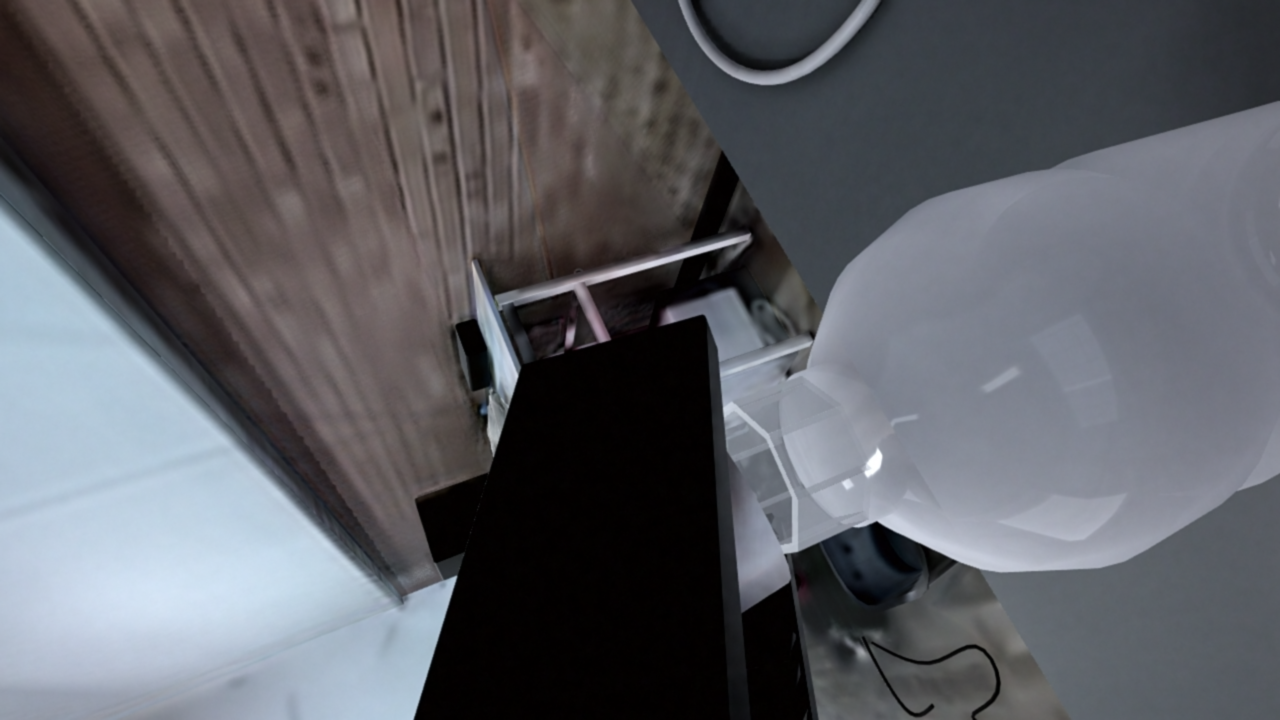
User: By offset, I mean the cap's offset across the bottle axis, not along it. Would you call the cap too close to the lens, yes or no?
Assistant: Yes
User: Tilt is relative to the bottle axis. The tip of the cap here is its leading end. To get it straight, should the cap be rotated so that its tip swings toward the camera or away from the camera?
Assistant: Away from the camera
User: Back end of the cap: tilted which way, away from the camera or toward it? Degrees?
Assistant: Away from the camera, 13°
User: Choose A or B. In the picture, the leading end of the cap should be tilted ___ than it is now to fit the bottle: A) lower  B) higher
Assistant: A
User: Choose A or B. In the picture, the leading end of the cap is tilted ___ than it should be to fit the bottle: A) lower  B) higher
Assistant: B
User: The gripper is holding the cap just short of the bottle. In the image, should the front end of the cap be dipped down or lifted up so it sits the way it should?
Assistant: down
